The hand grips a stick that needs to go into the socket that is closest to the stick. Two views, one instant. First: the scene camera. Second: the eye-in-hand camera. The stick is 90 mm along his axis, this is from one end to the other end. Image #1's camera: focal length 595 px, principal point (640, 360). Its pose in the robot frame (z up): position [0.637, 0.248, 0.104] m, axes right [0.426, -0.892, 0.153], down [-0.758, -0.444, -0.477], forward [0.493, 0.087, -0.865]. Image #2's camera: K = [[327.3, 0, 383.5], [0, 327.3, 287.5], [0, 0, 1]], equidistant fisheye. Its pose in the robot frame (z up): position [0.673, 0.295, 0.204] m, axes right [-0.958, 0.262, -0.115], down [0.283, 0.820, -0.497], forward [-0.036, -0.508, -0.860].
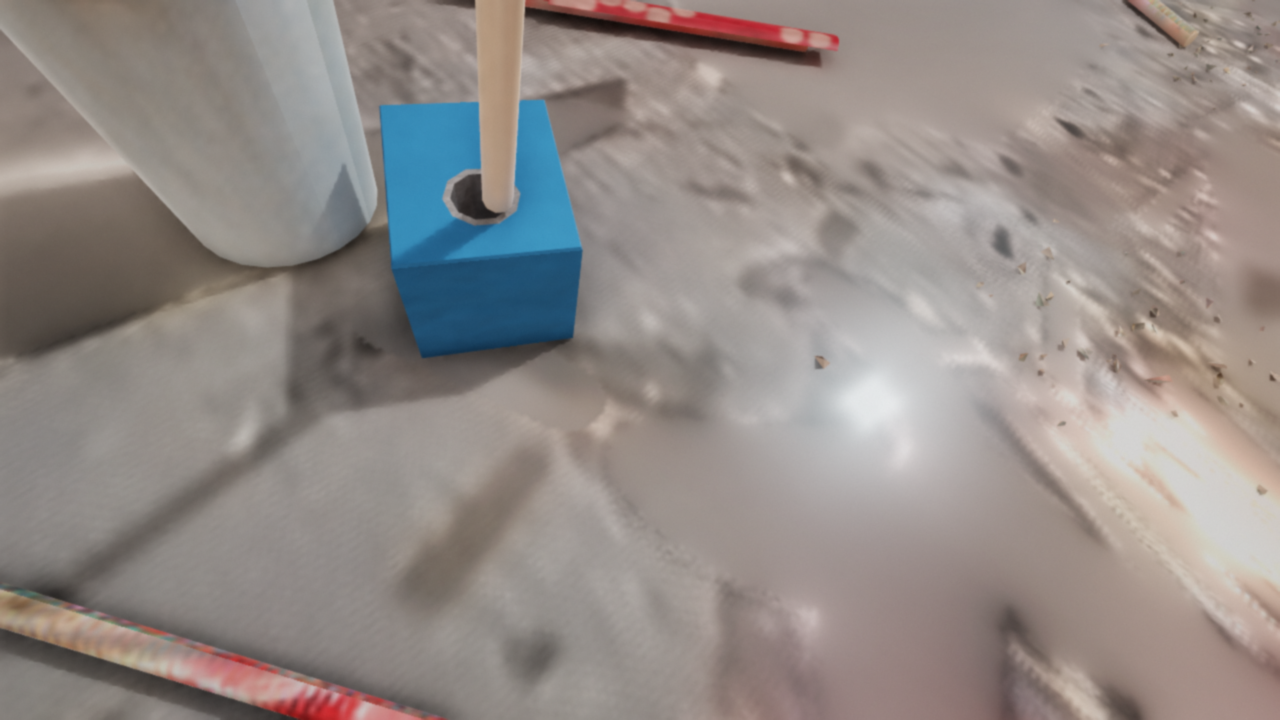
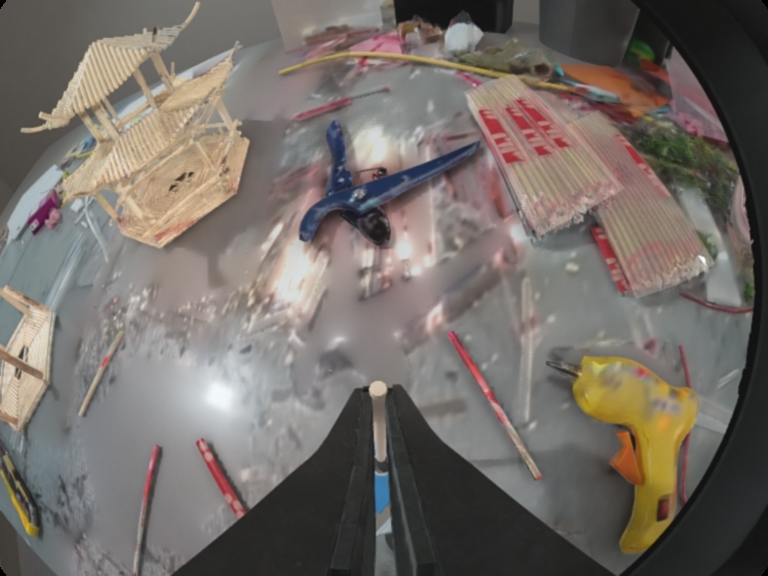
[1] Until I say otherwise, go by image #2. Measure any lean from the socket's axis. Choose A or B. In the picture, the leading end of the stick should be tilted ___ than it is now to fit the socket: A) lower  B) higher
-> B
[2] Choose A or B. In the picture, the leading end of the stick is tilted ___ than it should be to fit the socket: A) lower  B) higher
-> A
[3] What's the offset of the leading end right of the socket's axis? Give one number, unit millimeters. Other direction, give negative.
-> -0.2
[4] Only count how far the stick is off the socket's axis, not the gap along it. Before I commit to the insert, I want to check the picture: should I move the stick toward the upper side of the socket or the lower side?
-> Move it toward the lower side in the picture.
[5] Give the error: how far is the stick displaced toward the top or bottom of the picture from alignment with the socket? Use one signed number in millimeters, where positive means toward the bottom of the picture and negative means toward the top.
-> -3.7 mm
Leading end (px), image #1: (497, 200)
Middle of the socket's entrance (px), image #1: (481, 195)
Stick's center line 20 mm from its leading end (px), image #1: (498, 120)
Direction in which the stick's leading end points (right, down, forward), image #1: [-0.23, 0.27, 0.94]
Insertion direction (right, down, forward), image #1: [-0.15, 0.48, 0.87]
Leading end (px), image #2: (381, 457)
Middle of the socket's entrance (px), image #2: (381, 464)
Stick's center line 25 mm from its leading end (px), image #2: (380, 446)
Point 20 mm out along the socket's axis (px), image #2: (376, 465)
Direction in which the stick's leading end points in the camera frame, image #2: [0.00, 0.67, 0.75]
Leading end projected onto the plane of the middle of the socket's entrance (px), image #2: (381, 457)
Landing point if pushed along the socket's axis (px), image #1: (498, 208)
